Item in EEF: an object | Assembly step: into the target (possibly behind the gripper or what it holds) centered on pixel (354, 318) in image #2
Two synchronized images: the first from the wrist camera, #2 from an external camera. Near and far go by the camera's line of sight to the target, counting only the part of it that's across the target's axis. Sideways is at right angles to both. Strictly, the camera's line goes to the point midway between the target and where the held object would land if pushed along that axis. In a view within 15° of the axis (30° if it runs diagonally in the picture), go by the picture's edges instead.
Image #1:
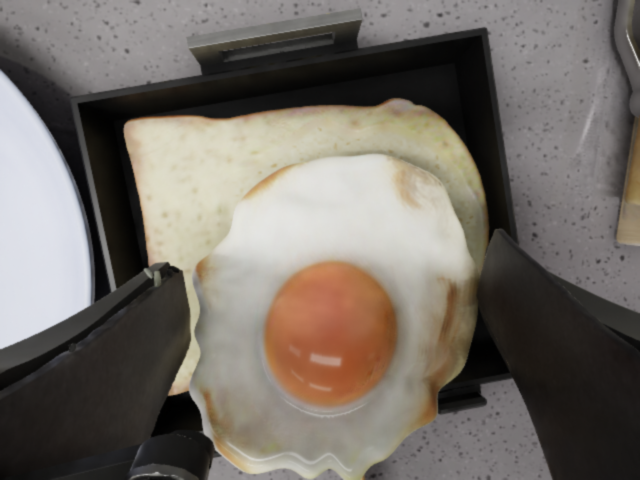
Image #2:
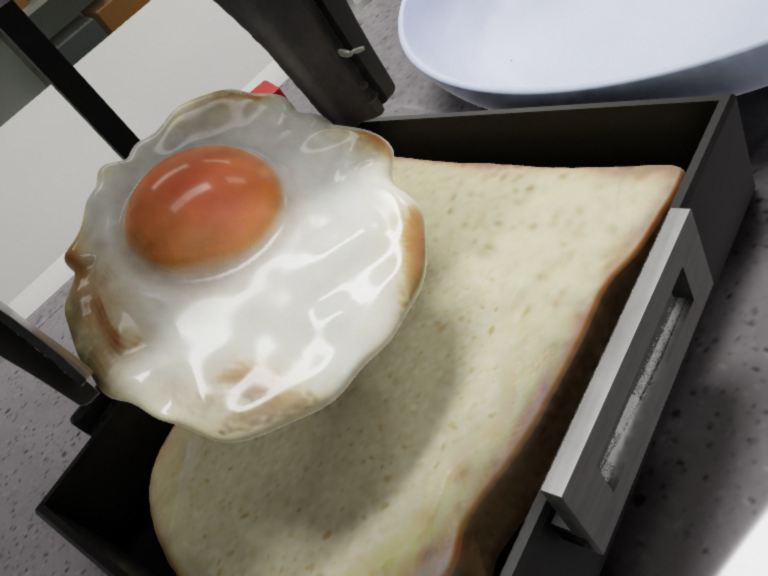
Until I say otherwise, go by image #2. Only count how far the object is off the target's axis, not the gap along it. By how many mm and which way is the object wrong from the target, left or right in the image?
10.5 mm left
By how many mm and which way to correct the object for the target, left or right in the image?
10.5 mm right
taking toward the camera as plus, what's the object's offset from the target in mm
-16.1 mm
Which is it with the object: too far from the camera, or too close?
Too far from the camera, 16.1 mm.
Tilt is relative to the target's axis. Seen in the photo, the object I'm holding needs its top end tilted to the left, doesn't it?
Yes
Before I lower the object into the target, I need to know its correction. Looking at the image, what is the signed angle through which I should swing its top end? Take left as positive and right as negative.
12°
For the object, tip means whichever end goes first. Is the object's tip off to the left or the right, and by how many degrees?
The left, 12°
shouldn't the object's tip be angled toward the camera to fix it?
yes
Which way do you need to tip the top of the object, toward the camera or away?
away
